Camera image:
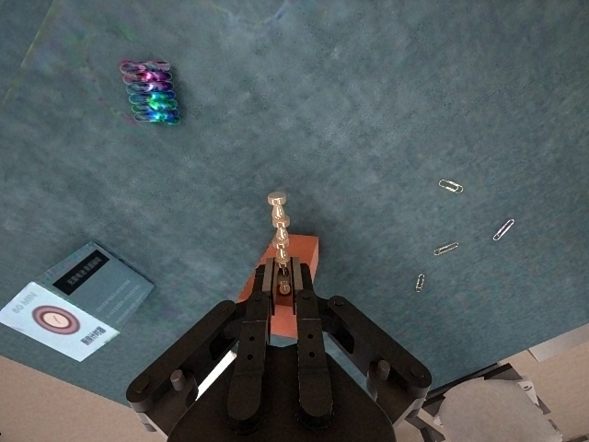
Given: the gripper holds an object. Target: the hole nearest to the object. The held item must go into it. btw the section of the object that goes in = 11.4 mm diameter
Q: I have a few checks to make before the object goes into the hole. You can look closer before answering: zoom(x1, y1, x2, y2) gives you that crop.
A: zoom(240, 240, 340, 340)
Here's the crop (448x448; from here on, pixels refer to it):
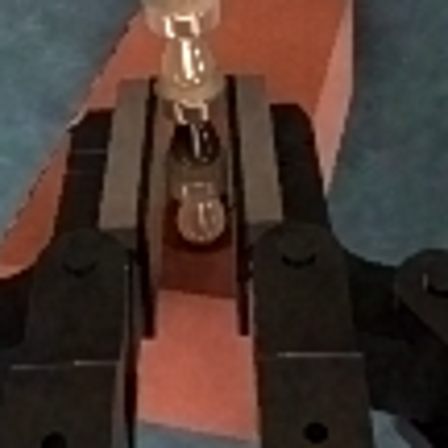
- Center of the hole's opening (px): (203, 220)
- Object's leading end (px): (202, 230)
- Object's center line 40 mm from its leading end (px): (187, 44)
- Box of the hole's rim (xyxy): [159, 190, 246, 252]
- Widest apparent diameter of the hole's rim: 88 px
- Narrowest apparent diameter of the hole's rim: 61 px
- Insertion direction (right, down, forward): [0.04, 0.89, 0.46]
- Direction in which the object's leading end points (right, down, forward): [0.04, 0.88, 0.48]
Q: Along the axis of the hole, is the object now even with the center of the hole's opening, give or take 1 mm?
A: Yes
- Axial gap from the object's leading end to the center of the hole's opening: 0 mm
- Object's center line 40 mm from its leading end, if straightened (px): (188, 40)
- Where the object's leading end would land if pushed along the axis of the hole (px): (202, 231)
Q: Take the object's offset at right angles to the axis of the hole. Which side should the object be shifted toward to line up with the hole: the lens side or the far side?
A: the far side
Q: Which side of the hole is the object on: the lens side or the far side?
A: the lens side
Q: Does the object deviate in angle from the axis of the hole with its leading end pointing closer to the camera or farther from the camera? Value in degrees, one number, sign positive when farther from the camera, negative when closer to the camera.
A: 2
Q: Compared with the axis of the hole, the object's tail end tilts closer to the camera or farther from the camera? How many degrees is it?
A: Closer, 2°
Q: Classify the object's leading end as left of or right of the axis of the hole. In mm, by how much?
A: 0 mm
